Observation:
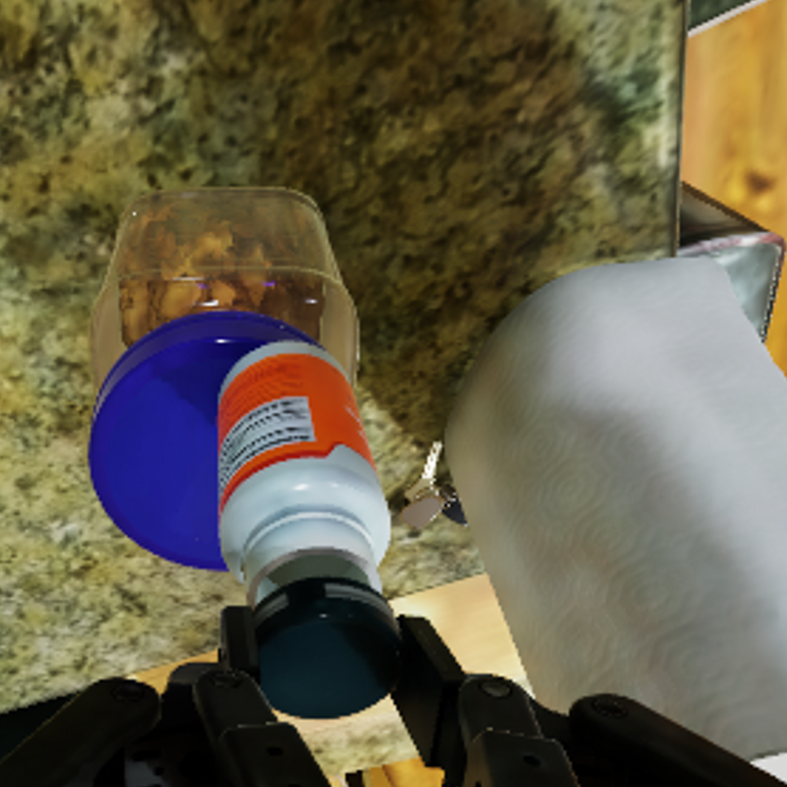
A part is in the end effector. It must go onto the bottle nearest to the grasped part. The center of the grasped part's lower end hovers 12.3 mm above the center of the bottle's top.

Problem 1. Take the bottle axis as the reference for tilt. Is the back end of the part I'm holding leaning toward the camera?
Yes.
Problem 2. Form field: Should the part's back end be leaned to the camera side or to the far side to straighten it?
The back end should be leaned 4° to the far side.
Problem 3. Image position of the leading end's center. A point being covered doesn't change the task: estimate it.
(319, 632)
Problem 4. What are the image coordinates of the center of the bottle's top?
(313, 597)
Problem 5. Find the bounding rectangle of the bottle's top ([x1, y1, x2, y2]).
[246, 546, 382, 641]
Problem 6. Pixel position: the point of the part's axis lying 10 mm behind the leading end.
(323, 661)
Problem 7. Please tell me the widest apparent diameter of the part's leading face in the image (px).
152 px
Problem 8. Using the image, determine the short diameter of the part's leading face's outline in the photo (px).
107 px
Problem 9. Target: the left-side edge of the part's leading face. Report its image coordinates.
(245, 643)
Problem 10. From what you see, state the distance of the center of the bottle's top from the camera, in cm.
18.3 cm
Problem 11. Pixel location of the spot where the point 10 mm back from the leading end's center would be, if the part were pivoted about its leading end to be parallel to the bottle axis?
(324, 663)
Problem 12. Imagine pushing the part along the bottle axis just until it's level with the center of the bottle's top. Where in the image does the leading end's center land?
(314, 598)
